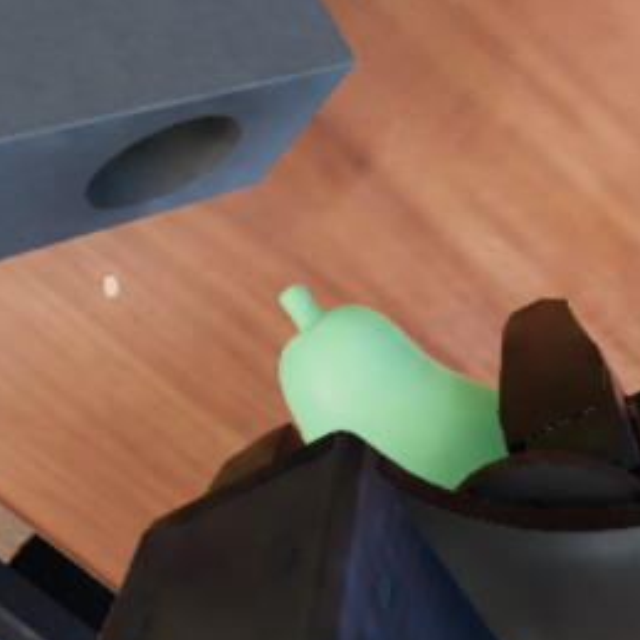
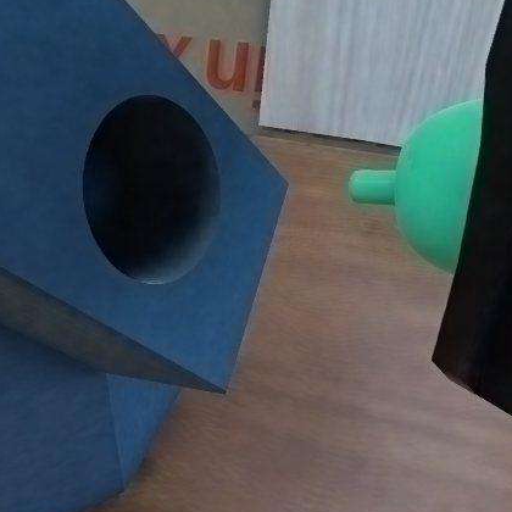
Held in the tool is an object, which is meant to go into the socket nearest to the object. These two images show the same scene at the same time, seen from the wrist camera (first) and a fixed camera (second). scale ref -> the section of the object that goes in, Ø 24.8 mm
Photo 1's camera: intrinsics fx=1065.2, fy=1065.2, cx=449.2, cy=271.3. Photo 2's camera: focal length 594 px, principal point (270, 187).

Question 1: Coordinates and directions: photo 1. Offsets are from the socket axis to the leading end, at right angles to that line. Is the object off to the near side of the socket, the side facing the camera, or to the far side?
far
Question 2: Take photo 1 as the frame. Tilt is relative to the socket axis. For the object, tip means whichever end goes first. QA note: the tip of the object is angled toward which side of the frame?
Left
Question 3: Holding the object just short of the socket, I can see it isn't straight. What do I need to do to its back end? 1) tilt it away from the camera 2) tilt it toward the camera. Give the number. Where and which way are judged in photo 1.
2
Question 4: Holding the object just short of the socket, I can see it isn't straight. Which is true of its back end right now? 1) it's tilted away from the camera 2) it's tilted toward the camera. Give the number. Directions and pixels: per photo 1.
1
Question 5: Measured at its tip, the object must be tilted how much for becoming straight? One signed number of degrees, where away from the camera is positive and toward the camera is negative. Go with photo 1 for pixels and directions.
+5.1°
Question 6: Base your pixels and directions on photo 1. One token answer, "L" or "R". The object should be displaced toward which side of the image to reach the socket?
L
